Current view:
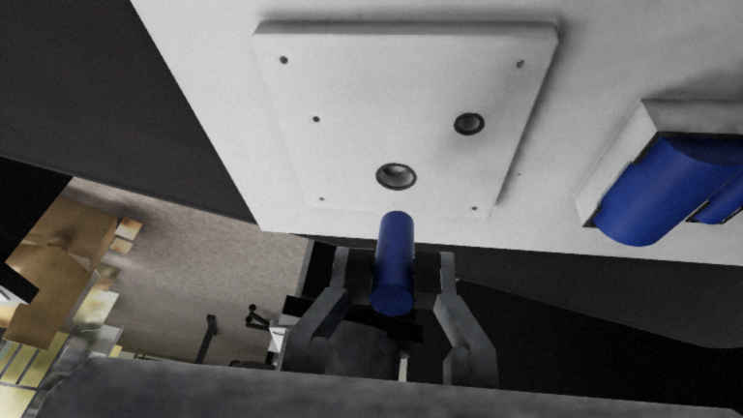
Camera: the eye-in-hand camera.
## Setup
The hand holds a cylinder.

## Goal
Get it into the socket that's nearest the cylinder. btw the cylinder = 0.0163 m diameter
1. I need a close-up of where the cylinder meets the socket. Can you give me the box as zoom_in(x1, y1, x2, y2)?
zoom_in(250, 60, 540, 350)
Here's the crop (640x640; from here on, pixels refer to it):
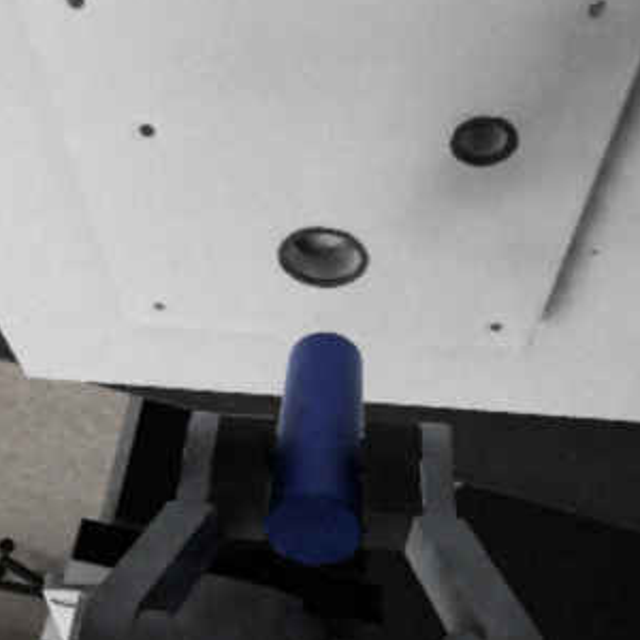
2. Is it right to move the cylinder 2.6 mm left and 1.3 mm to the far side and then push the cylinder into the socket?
Not yet. Tilt the cylinder's rear end 23° to the far side, pivoting on its leading end. Then make that move, and slide it straight in.
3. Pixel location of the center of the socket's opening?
[323, 259]
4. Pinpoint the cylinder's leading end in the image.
[325, 362]
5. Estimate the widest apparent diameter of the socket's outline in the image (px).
73
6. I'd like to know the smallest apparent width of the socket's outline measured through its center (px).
48
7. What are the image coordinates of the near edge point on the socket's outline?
[325, 233]
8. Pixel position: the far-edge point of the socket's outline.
[321, 282]
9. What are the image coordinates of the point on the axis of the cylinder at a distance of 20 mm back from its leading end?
[321, 419]
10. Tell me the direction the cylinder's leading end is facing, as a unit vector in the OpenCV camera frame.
[0.10, -0.52, 0.85]
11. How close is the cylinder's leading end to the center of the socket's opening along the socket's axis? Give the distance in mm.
30.7 mm
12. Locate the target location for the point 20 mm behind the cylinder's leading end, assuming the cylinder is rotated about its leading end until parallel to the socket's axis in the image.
[318, 444]
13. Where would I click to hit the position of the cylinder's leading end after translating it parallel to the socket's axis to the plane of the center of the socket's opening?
[334, 256]
